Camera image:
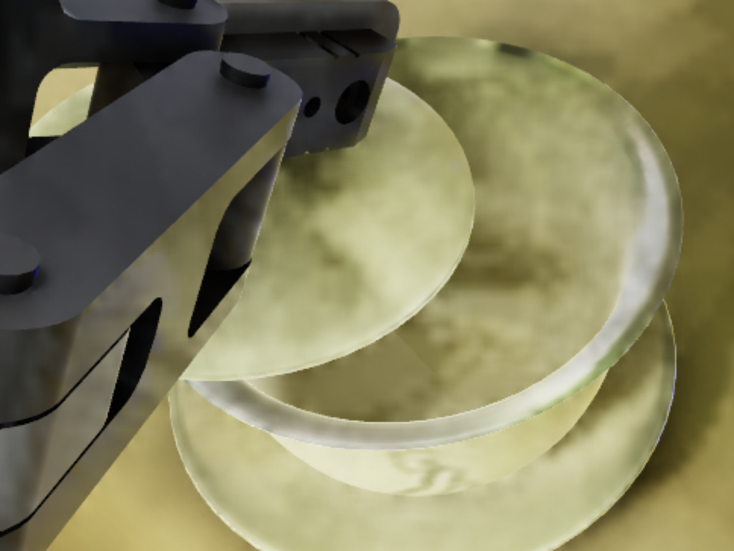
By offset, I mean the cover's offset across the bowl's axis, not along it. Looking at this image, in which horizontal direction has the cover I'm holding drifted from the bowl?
To the left.
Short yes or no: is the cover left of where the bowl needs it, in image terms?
Yes
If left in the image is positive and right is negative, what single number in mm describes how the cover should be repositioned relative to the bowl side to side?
-24.8 mm
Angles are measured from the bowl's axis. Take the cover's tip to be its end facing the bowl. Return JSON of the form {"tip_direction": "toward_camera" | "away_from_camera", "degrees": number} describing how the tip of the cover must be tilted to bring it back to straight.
{"tip_direction": "away_from_camera", "degrees": 2}
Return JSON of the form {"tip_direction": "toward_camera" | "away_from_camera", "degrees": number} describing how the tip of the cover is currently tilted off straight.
{"tip_direction": "toward_camera", "degrees": 2}
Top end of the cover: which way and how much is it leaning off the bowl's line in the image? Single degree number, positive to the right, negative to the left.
8°
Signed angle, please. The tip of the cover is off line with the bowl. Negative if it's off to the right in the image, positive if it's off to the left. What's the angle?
8°
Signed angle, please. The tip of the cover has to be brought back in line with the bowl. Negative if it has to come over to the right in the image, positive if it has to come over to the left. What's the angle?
-8°
